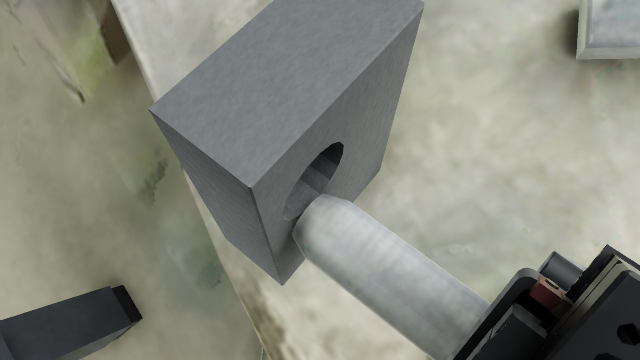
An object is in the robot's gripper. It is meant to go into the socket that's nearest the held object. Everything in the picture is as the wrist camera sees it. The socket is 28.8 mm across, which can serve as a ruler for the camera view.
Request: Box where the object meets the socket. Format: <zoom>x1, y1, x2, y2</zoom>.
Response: <zoom>220, 60, 520, 360</zoom>
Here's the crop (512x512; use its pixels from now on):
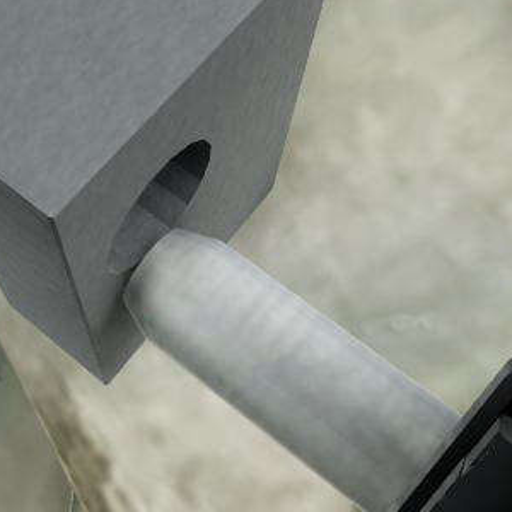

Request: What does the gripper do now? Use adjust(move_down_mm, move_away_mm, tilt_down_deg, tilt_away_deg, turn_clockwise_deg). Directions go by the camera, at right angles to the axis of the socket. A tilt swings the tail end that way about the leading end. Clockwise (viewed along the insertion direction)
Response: adjust(-9.5, -15.5, 0, 0, 0)
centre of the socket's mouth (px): (160, 208)
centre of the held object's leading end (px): (152, 265)
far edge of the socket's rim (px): (175, 222)
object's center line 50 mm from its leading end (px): (368, 429)
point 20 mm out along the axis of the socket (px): (251, 274)
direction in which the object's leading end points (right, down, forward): [-0.78, -0.57, 0.27]
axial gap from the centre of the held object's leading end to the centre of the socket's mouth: 1.2 mm
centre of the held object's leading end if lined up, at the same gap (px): (166, 212)
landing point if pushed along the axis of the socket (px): (147, 261)
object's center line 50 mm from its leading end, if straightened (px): (367, 430)
